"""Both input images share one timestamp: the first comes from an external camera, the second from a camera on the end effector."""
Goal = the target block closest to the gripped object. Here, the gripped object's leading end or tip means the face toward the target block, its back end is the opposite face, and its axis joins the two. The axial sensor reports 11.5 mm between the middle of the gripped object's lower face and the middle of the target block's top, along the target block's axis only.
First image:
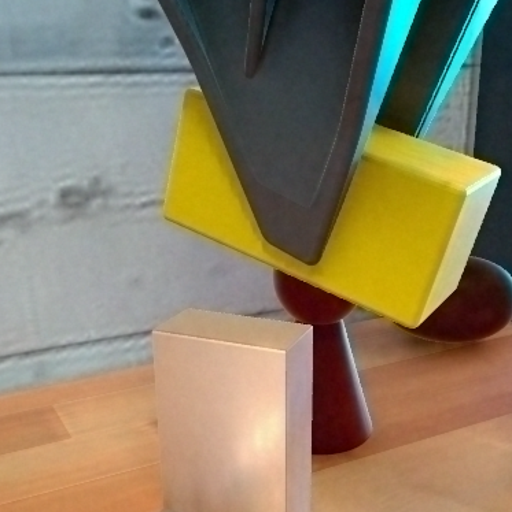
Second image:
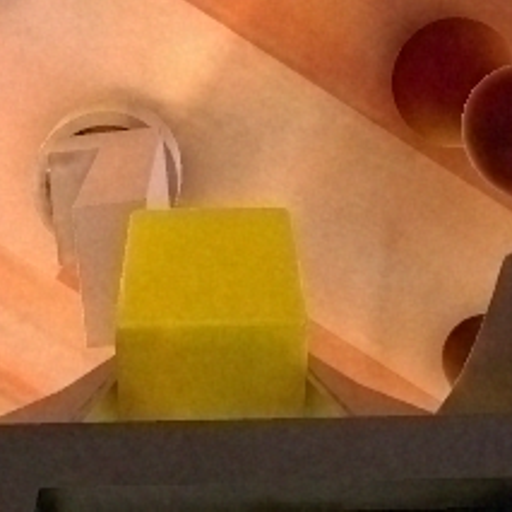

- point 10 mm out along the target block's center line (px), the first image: (230, 280)

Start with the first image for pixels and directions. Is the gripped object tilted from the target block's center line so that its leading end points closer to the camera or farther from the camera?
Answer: farther

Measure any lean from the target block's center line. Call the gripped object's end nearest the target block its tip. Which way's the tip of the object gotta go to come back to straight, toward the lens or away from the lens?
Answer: Toward
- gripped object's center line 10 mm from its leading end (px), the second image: (211, 383)
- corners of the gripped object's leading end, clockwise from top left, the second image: (130, 206), (290, 204), (282, 458), (139, 461)

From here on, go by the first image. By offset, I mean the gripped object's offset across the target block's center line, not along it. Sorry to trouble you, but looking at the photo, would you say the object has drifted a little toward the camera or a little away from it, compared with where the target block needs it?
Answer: away

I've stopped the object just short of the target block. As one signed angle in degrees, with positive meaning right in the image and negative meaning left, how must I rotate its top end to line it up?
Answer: -13.7°

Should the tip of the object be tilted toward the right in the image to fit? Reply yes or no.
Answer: yes

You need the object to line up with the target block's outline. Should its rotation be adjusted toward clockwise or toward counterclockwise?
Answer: It should be adjusted toward counterclockwise.

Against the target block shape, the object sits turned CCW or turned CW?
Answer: CW
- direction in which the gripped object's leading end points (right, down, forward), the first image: [-0.23, 0.87, 0.44]
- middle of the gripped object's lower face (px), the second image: (211, 339)

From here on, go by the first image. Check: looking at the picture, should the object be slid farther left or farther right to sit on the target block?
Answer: Farther left

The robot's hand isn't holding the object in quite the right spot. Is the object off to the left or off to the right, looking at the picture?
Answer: It's off to the right.
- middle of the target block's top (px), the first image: (231, 327)
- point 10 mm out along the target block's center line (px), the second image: (108, 297)
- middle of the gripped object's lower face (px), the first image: (309, 255)
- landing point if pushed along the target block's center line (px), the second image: (210, 310)
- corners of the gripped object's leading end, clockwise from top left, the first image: (158, 218), (229, 196), (456, 291), (414, 332)
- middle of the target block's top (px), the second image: (114, 273)
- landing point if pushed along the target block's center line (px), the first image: (308, 305)

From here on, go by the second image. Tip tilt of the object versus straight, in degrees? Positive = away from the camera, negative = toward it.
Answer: -15.5°

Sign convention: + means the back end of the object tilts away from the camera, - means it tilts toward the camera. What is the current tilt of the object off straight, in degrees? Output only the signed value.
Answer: +15.5
